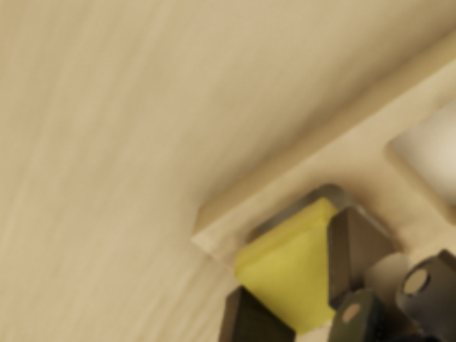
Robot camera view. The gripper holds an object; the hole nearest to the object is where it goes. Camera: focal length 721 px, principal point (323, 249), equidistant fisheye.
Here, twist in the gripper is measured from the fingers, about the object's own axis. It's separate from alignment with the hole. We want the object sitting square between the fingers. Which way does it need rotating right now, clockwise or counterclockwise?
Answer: It needs rotating counterclockwise, by 5.6°.
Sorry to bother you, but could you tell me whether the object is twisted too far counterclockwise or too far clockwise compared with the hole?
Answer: Clockwise
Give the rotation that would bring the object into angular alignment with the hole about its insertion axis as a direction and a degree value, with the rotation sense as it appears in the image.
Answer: anticlockwise 3.7 deg
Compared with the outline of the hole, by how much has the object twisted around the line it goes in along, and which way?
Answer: Clockwise, 3.7°.
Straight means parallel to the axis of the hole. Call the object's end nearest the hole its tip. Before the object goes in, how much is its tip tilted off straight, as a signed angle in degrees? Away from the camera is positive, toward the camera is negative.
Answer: +7.6°
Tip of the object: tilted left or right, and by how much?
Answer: Left by 2.2°
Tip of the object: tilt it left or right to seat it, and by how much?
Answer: Right by 2.2°
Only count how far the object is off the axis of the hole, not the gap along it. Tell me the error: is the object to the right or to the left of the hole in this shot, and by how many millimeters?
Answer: To the left, 3.8 millimeters
